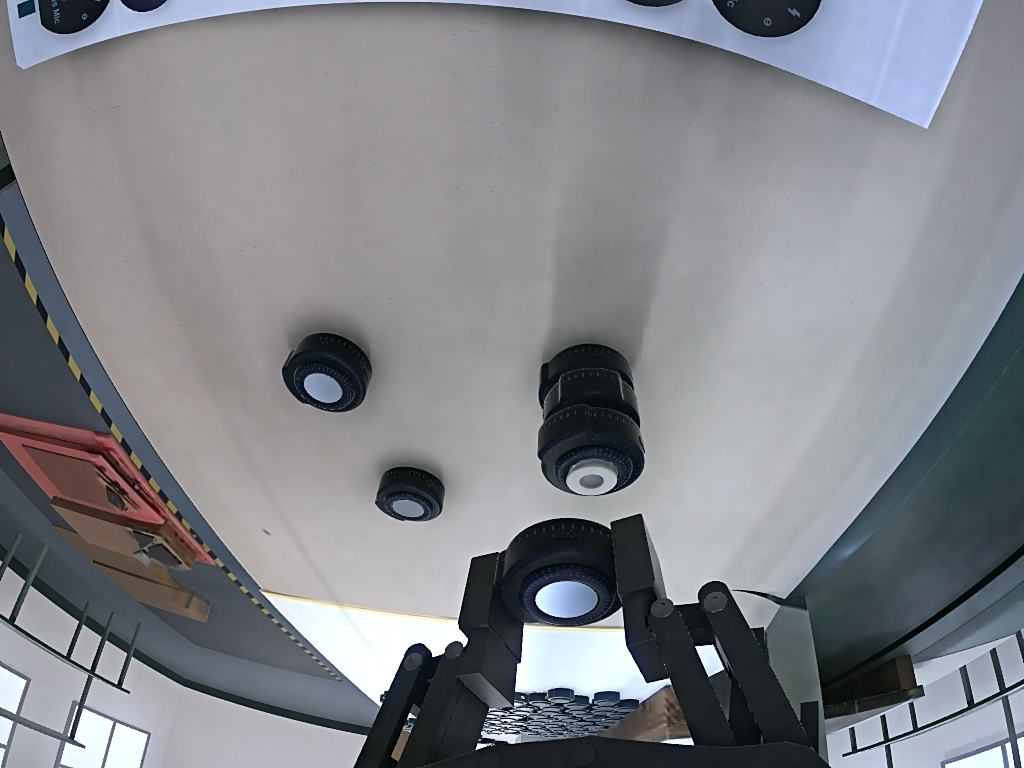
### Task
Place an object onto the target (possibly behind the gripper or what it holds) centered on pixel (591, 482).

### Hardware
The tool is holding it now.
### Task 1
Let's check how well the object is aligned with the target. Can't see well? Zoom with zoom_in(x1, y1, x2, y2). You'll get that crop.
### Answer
zoom_in(450, 370, 750, 670)
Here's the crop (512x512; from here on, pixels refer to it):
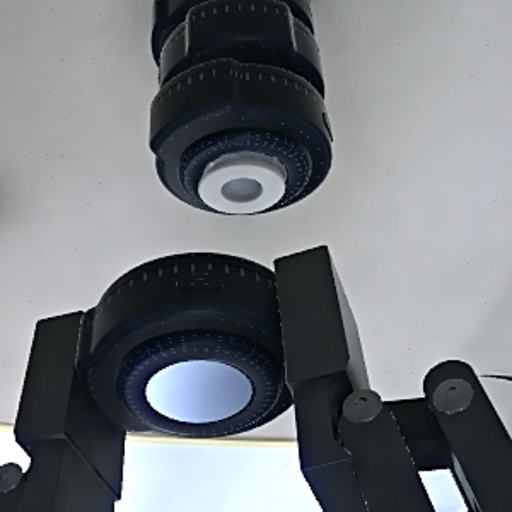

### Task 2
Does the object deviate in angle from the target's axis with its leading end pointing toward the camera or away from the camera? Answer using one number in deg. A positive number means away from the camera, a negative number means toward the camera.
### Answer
+15

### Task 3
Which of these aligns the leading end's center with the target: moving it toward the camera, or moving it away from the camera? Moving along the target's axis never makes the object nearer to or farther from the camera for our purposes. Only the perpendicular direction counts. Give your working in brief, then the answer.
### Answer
Leading end at (193, 326), target at (241, 191)
Gap along the axis ≈ 27.2 mm
Pushed straight on, it lands at (194, 171)
Its miss has a component of 21.1 px toward the camera
Scale that way ≈ 3.65 px/mm
Offset = 21.1 / 3.65 = 5.8 mm
So: Away

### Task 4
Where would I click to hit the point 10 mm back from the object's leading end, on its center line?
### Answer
(192, 381)

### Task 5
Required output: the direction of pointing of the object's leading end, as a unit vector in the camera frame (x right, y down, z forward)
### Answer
[0.08, -0.49, 0.87]

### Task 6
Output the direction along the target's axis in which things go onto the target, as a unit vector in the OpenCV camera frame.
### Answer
[0.07, -0.69, 0.72]

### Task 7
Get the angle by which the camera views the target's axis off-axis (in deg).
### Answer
55

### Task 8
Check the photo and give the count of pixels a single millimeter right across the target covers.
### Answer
6.1

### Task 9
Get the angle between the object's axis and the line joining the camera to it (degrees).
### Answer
49

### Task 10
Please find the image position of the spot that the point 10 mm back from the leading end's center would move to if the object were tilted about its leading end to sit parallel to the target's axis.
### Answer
(191, 391)
